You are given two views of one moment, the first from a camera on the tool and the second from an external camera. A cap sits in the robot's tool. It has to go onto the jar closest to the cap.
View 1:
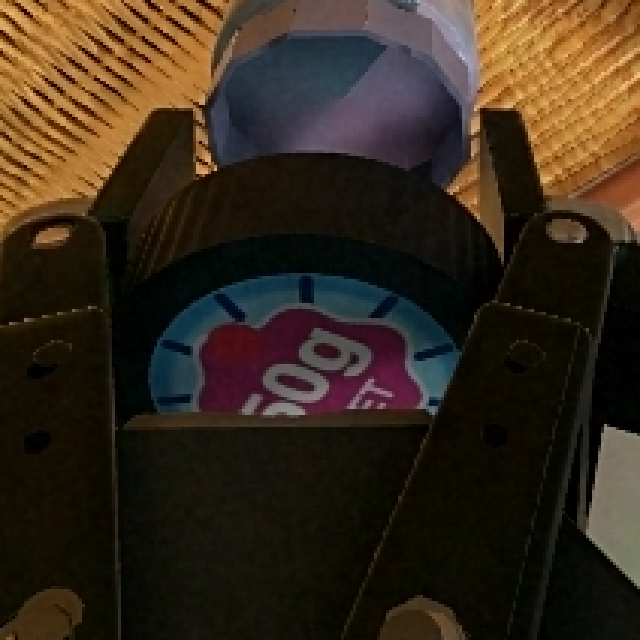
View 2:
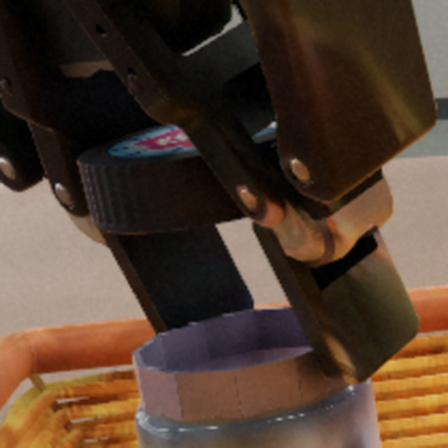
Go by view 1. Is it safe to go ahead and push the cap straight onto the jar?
No. Swing the cap's rear end 4 degrees away from the camera, pivoting on its leading end. Move the cap 0.5 mm towards the camera. Then guide it straight on.
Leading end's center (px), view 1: (318, 295)
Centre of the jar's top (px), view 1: (338, 135)
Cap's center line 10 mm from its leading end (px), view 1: (310, 362)
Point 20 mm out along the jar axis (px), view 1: (324, 234)
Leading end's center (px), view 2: (224, 196)
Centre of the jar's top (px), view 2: (245, 336)
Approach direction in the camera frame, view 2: [0.10, 0.97, 0.21]
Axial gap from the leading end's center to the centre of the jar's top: 29.6 mm
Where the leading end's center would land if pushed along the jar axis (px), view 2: (246, 335)
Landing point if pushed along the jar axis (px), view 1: (340, 138)
